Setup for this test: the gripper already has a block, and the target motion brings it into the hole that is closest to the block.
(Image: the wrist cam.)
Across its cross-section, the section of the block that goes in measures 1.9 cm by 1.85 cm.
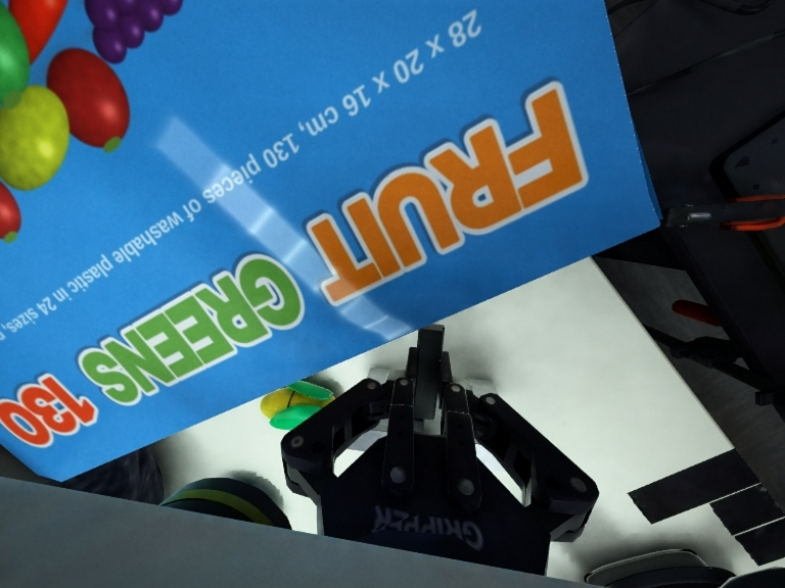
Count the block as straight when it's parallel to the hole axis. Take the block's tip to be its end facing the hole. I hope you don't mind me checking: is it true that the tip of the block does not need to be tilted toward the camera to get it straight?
Yes

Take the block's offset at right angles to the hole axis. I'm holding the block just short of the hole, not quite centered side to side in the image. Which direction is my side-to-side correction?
Leftward.

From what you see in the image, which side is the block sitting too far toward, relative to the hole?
The right

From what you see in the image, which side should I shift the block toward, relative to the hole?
The left

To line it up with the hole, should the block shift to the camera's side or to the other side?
the other side
